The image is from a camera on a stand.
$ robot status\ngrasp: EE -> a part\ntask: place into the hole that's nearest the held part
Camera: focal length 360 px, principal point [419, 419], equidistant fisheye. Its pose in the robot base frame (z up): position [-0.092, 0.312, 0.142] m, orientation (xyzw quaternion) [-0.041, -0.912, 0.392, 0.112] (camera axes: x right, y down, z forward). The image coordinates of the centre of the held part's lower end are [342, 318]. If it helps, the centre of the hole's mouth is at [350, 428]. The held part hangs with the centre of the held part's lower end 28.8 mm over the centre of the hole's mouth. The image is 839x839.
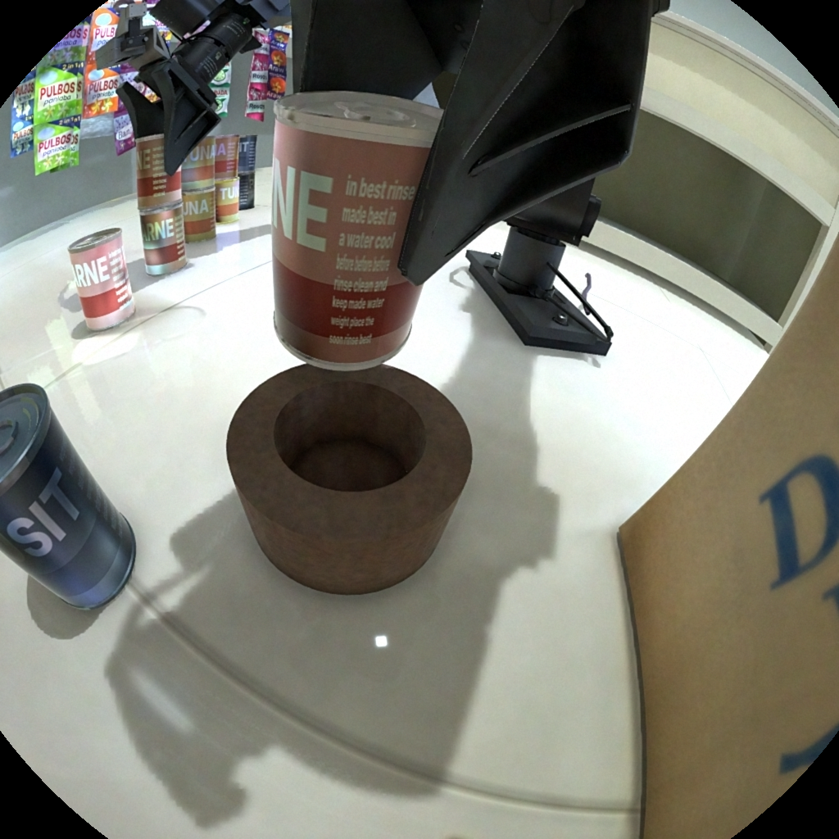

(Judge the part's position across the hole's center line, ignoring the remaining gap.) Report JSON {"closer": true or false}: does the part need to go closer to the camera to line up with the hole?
{"closer": true}
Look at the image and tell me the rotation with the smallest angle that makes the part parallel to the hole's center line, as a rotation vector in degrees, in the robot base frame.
[15, 2, 0]
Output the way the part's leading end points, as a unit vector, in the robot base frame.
[0.03, -0.26, -0.97]
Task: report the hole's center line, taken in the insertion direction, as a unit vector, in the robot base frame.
[0.00, 0.00, -1.00]
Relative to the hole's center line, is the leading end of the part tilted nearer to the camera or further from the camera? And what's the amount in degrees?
15° further
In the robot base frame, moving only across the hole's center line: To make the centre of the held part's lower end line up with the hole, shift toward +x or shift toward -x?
-x
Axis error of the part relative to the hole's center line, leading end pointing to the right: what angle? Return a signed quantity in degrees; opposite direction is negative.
-2
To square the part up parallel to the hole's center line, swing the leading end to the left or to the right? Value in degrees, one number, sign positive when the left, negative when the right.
-2
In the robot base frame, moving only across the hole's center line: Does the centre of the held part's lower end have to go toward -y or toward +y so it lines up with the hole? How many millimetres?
31.0 mm +y
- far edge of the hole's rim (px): [351, 381]
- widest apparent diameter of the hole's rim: 153 px
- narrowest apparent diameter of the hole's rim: 110 px
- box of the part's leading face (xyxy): [273, 277, 410, 371]
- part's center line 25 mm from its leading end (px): [349, 264]
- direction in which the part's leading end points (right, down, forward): [-0.23, 0.52, 0.82]
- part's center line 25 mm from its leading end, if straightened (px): [347, 256]
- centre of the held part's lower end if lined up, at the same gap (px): [354, 363]
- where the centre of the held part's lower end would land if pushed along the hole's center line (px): [339, 377]
